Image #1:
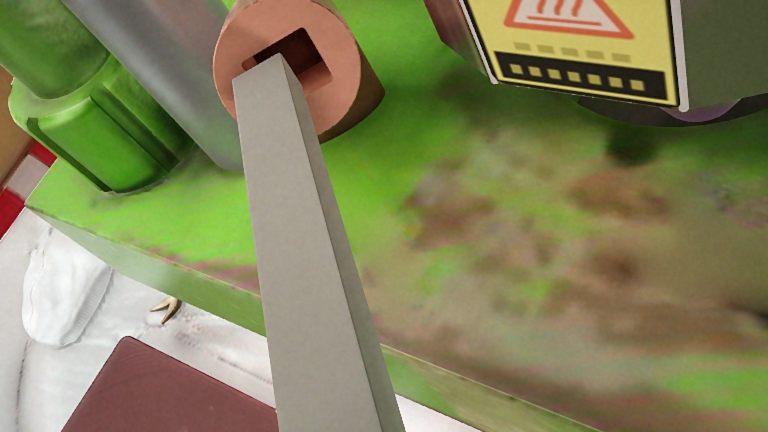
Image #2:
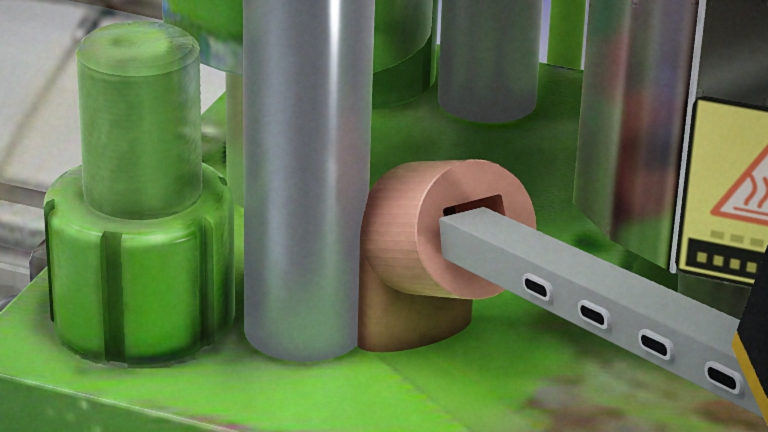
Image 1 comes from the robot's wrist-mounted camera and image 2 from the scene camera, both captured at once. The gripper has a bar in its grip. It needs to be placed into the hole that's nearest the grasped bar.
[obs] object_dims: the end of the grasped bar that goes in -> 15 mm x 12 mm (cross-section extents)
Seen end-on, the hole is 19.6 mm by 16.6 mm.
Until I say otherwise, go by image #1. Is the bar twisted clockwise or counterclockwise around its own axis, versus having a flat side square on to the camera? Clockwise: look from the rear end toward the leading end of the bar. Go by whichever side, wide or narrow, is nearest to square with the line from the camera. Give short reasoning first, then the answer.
Across its leading end, its midline runs from [243, 96] to [291, 68]
Square to the camera, that would run from [239, 88] to [295, 77]
So it's rolled about 20° counterclockwise
Answer: counterclockwise
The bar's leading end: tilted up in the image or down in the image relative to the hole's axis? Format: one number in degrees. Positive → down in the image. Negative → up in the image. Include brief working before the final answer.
Leading end at [267, 82]
50 mm back along its center line: [289, 185]
If it were straight, that would be at [265, 142]
The difference has a component of 46.7 px down in the image
At about 4.51 px/mm, that's 46.7 / 4.51 = 10.4 mm
Its rear end leans asin(10.4 / 50) = 12° that way, so its leading end points up in the image
Answer: -12
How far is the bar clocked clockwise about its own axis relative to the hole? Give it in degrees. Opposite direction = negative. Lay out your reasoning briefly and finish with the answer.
Across its leading end, its midline runs from [243, 96] to [291, 68]
Matched to the hole, that would run from [243, 96] to [291, 68]
So it's rolled about 0°
Answer: 0
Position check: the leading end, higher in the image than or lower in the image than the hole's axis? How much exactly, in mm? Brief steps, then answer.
Leading end at [267, 82], hole at [288, 71]
Gap along the axis ≈ 2.2 mm
Pushed straight in, it lands at [267, 80]
Its miss has a component of 8.4 px down in the image
Scale that way ≈ 3.69 px/mm
Offset = 8.4 / 3.69 = 2.3 mm
Answer: lower, 2.3 mm
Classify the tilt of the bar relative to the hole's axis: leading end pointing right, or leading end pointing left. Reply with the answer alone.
left
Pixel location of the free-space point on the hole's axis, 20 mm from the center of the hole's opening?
[289, 90]
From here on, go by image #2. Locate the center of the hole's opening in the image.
[477, 229]
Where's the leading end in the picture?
[462, 231]
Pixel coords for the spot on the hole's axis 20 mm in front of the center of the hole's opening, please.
[513, 230]
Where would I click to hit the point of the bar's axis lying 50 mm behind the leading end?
[560, 277]
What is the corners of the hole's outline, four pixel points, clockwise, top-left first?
[442, 208], [501, 193], [512, 250], [453, 266]
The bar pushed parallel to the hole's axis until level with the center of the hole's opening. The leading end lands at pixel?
[458, 231]
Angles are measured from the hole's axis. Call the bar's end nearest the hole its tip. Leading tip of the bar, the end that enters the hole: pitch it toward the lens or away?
Away
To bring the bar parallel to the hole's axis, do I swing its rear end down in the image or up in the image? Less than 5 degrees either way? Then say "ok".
up
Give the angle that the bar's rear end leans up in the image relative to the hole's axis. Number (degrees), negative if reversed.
-13
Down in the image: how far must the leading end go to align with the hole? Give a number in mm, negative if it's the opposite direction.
-0.8
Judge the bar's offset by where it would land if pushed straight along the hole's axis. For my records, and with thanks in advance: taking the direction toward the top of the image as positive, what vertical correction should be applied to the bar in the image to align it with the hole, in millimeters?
+0.8 mm
